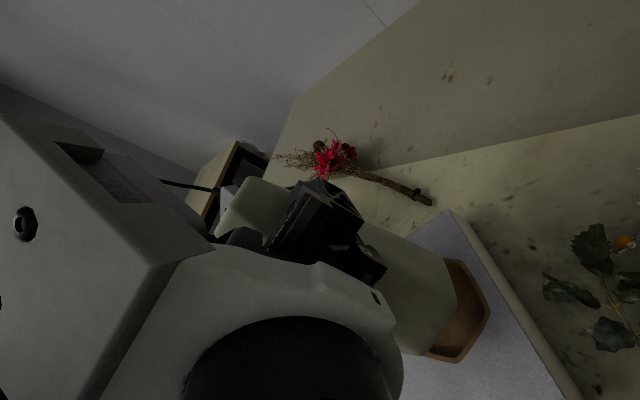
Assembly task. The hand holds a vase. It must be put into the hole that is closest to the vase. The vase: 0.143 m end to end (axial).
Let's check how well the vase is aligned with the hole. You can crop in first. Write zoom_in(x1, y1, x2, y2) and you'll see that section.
zoom_in(180, 10, 570, 400)
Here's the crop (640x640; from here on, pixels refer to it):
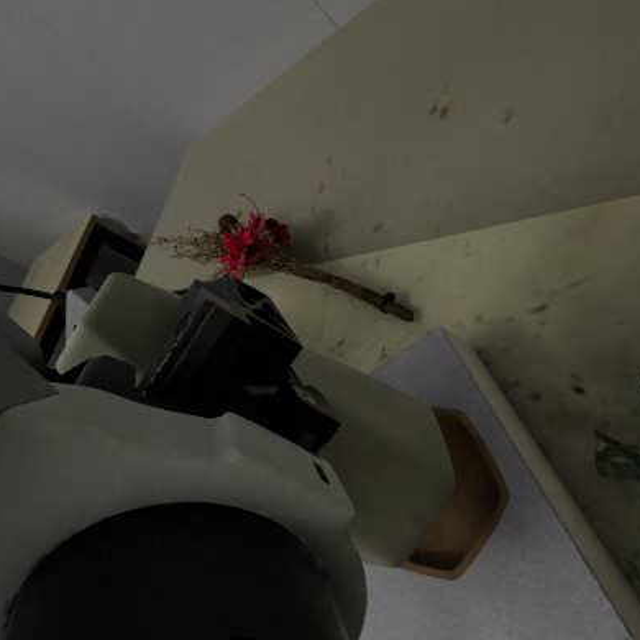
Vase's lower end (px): (384,479)
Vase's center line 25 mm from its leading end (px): (339,455)
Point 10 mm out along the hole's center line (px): (404,478)
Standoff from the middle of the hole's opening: 35.9 mm
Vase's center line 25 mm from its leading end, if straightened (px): (347,465)
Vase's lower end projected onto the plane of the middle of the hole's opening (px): (429,496)
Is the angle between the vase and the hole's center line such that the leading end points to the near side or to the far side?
Near side
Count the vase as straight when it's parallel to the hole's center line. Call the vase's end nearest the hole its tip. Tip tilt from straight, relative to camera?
15.3° toward the camera.
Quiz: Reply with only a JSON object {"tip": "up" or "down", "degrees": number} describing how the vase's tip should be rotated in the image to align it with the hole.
{"tip": "up", "degrees": 6.6}
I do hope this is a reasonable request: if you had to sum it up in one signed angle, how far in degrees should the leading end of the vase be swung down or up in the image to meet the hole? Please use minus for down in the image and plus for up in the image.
+6.6°
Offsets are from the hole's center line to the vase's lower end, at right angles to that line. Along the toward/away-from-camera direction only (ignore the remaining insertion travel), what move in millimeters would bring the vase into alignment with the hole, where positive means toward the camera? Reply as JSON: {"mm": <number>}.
{"mm": -8.4}
